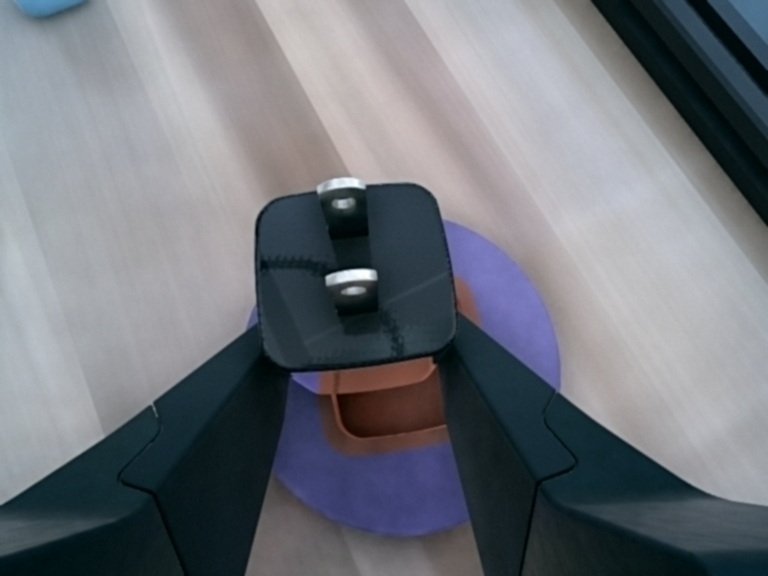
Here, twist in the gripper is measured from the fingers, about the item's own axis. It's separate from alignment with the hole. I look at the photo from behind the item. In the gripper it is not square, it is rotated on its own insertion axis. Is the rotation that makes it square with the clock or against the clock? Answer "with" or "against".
with

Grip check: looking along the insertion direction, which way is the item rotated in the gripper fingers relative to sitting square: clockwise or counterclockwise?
Counterclockwise

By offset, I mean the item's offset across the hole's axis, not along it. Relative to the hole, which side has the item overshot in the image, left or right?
Left

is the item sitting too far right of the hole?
no

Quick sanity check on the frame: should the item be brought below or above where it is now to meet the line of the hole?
Below

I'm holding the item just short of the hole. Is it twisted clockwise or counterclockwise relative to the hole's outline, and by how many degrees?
Clockwise, 2 degrees.

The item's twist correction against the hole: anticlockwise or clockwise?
The twist correction is anticlockwise.

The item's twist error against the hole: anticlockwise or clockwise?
The twist error is clockwise.
